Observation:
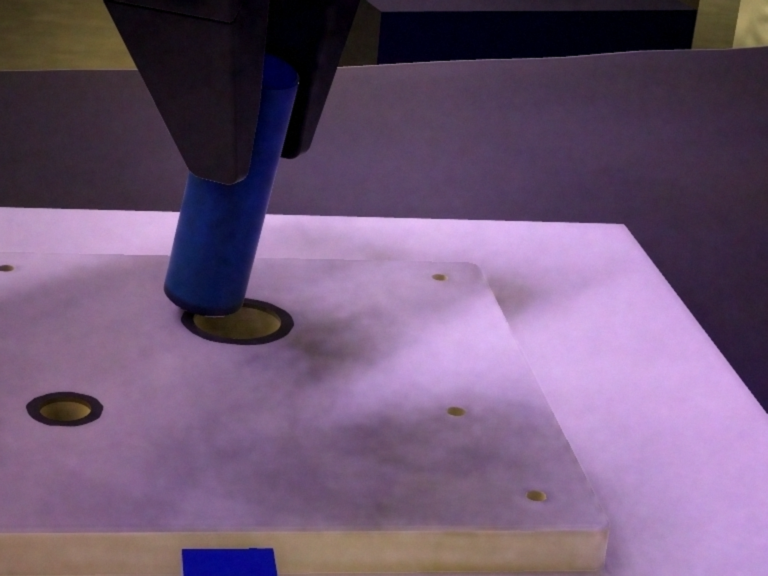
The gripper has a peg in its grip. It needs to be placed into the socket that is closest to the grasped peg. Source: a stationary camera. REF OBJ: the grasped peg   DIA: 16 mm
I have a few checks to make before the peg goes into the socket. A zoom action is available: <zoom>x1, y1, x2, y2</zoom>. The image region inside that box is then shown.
<zoom>130, 140, 370, 380</zoom>
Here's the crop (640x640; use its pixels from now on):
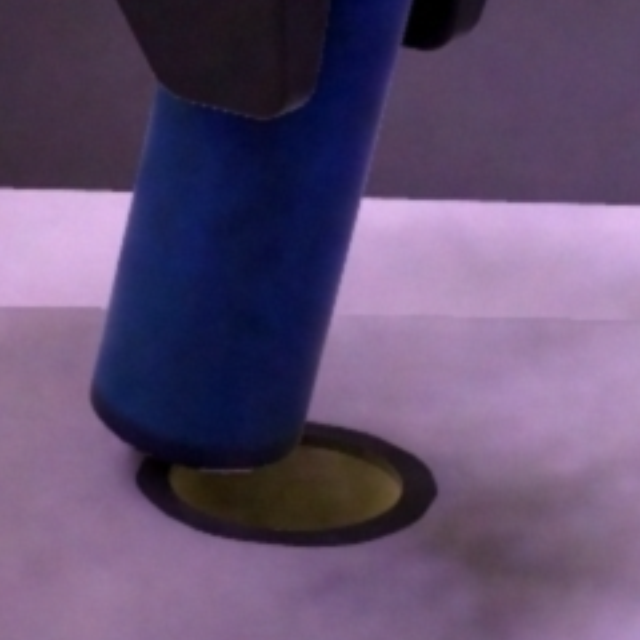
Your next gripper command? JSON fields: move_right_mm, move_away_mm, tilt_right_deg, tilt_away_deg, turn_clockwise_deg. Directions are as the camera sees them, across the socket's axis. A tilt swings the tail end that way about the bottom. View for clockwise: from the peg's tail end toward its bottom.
{"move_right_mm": 6.9, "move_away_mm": -4.3, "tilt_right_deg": -9, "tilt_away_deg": 7, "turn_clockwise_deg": 0}
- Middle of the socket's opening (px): [286, 480]
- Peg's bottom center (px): [195, 415]
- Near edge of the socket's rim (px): [285, 530]
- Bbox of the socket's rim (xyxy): [170, 432, 401, 530]
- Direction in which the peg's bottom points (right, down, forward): [-0.25, 0.84, 0.48]
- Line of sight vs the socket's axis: 65°
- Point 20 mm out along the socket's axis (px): [300, 227]
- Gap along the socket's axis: 2.9 mm
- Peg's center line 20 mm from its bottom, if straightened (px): [206, 162]
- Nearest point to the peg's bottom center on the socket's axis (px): [288, 443]
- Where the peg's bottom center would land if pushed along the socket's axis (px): [193, 452]
